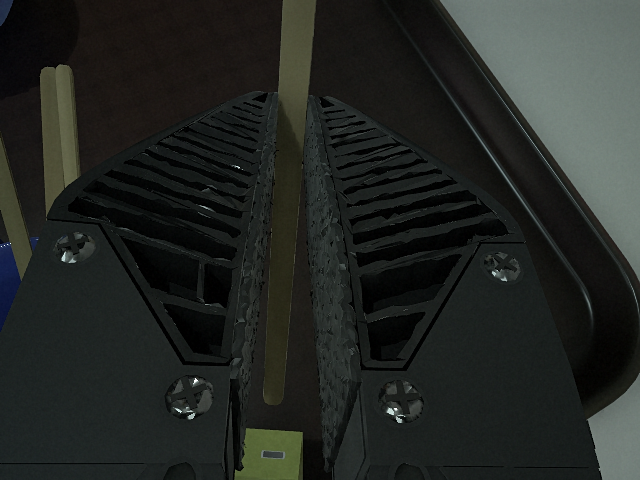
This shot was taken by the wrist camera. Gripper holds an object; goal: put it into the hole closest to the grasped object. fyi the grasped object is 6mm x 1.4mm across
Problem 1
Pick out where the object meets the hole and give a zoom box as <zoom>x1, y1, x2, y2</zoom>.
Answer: <zoom>210, 300, 390, 480</zoom>
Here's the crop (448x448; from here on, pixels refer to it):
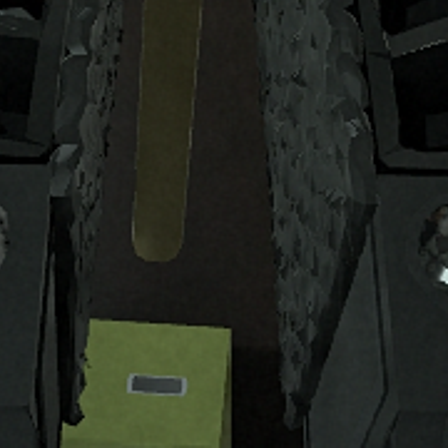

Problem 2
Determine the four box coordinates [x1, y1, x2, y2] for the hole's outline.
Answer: [130, 375, 183, 394]

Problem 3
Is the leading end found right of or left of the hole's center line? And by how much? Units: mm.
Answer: 0.9 mm right

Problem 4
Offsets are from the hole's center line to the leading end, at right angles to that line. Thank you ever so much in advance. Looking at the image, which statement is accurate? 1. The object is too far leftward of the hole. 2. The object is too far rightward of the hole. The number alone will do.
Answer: 2

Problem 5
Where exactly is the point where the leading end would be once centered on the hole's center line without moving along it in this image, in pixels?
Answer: (149, 269)

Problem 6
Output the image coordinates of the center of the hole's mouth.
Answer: (157, 385)

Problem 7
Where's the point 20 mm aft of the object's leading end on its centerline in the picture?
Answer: (163, 143)

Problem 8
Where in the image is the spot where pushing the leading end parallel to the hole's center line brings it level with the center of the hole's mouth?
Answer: (163, 373)

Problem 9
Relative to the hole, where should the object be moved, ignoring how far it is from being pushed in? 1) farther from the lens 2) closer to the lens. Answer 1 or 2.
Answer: 2

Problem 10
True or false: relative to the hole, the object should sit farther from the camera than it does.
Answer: False

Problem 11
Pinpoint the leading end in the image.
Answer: (156, 257)

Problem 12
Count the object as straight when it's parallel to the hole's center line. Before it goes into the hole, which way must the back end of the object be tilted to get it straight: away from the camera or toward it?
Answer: The back end must be tilted 5° toward the camera.

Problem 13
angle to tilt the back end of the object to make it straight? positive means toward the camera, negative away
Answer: +5°

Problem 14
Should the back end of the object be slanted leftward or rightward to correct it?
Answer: It should be slanted leftward.
